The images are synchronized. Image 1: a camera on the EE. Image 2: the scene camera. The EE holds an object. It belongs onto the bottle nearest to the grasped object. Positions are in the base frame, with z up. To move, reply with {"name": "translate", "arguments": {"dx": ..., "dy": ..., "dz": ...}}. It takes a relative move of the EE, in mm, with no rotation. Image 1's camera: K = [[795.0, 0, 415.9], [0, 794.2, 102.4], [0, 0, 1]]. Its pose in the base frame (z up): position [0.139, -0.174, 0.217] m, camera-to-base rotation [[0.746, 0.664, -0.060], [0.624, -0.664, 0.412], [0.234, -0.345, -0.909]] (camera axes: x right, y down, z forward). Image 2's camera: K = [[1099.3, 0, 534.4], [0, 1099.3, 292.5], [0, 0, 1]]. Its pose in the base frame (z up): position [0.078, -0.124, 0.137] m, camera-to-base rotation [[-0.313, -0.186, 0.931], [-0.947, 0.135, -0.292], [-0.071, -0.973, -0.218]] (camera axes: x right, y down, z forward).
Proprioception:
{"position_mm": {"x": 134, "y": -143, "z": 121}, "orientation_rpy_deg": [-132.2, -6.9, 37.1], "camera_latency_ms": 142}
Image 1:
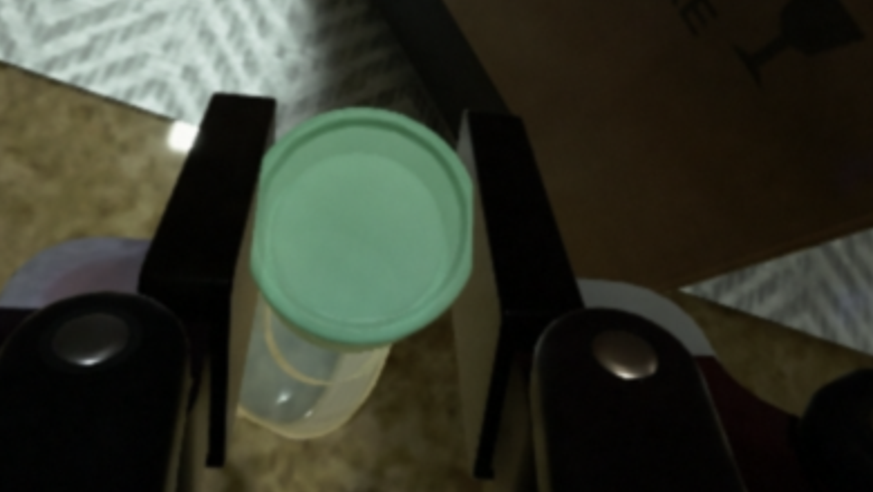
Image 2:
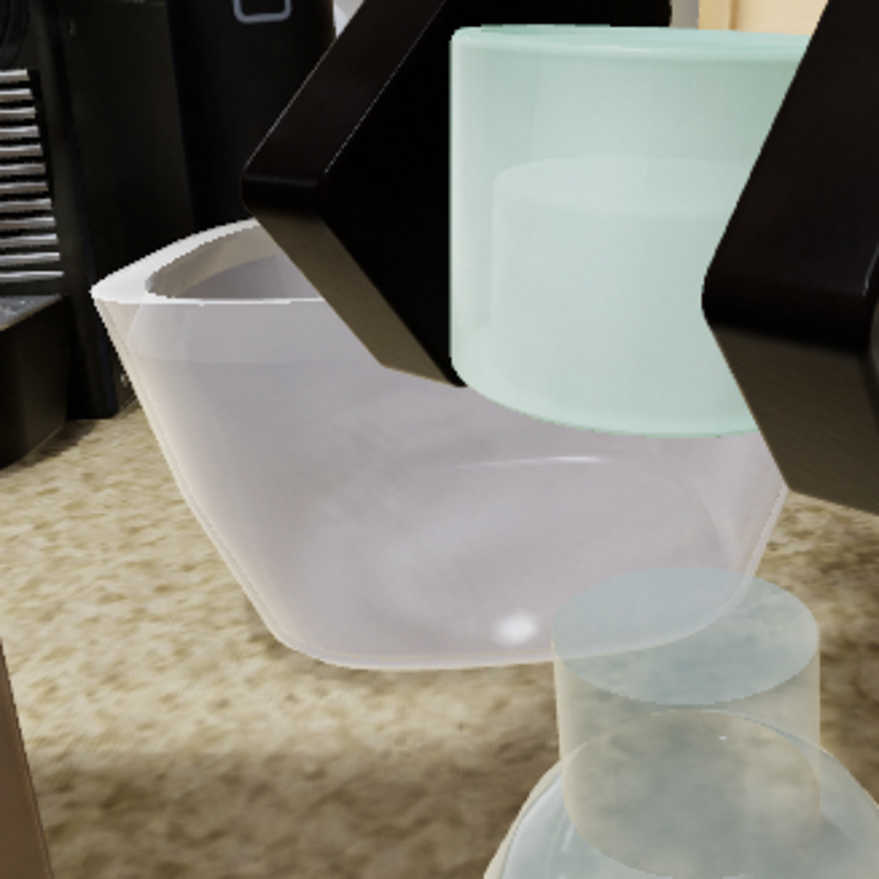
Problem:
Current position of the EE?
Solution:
{"x": 134, "y": -143, "z": 121}

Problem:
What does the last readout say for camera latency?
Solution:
142 ms
